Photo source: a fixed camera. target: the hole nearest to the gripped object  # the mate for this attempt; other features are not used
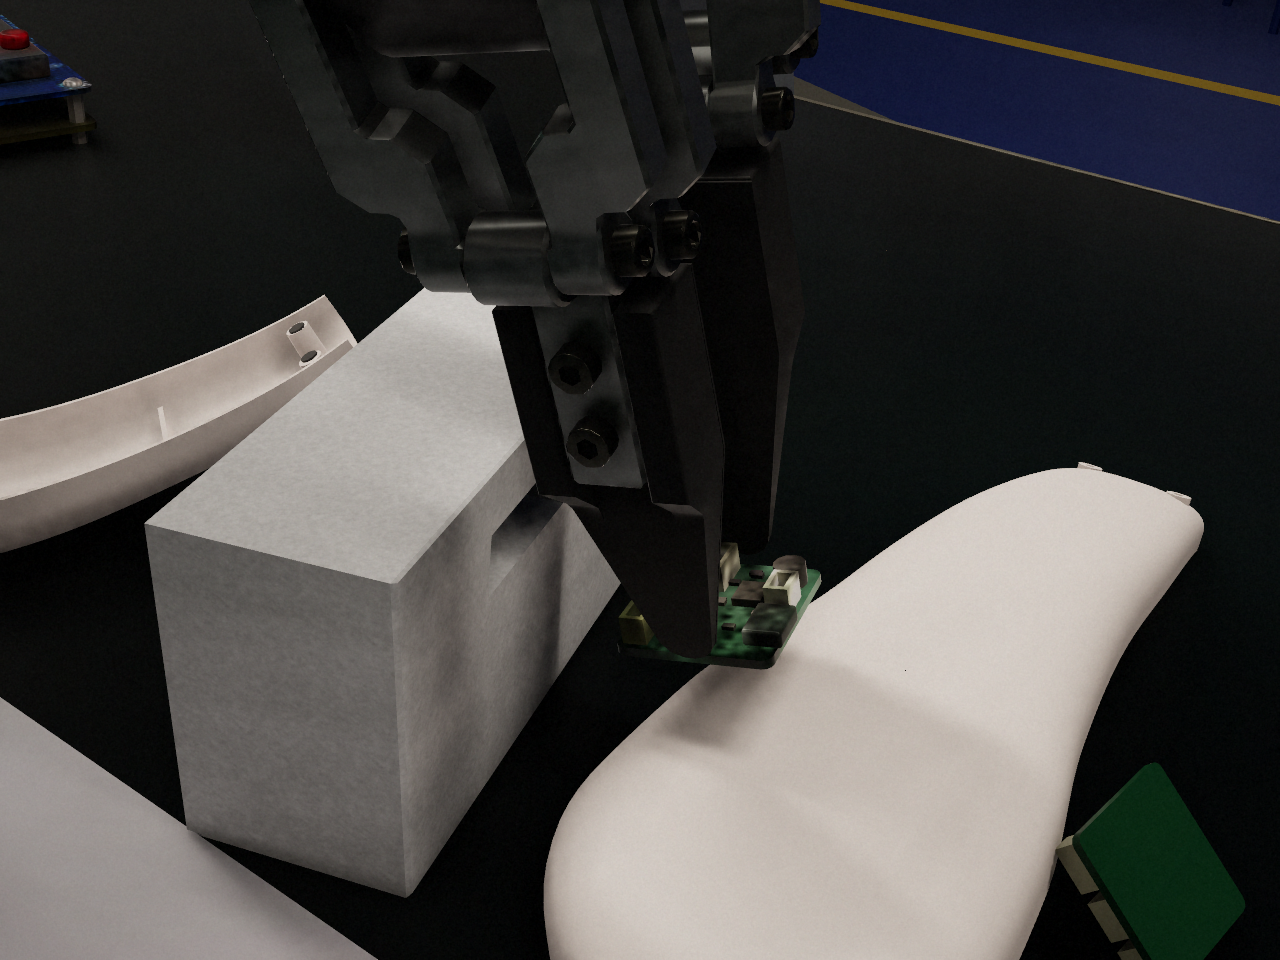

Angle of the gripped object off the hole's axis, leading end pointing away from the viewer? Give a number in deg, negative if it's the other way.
9
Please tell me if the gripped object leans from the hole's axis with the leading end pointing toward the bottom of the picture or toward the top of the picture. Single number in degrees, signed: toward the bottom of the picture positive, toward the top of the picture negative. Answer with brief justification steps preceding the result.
Leading end at (645, 592)
20 mm back along its center line: (775, 603)
If it were straight, that would be at (778, 624)
The difference has a component of 19.4 px toward the top of the picture
At about 7.14 px/mm, that's 19.4 / 7.14 = 2.7 mm
Its back end leans asin(2.7 / 20) = 8° that way, so its leading end points toward the bottom of the picture
Final answer: 8
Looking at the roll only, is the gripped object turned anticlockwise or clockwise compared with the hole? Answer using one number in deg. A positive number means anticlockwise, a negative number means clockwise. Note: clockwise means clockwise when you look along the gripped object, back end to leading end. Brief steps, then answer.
Across its leading end, its midline runs from (642, 576) to (648, 609)
Matched to the hole, that would run from (642, 576) to (648, 609)
So it's rolled about 0°
Final answer: 0
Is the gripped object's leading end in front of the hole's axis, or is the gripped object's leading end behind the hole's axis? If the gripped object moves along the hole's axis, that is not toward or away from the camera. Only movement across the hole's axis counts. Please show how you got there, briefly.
Leading end at (645, 592), hole at (527, 520)
Gap along the axis ≈ 21.4 mm
Pushed straight in, it lands at (509, 560)
Its miss has a component of 8.7 px toward the viewer
Scale that way ≈ 2.26 px/mm
Offset = 8.7 / 2.26 = 3.8 mm
Final answer: In front
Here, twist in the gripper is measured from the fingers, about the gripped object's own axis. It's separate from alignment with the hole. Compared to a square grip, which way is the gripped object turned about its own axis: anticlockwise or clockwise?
Clockwise
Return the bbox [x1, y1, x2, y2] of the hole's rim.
[488, 455, 563, 595]
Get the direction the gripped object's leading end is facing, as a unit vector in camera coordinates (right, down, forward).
[-0.91, -0.05, 0.41]
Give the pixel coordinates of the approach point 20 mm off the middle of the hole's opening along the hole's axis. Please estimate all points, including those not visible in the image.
(653, 548)
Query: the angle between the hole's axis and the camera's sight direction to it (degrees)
70 degrees
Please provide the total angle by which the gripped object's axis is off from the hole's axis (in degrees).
12 degrees
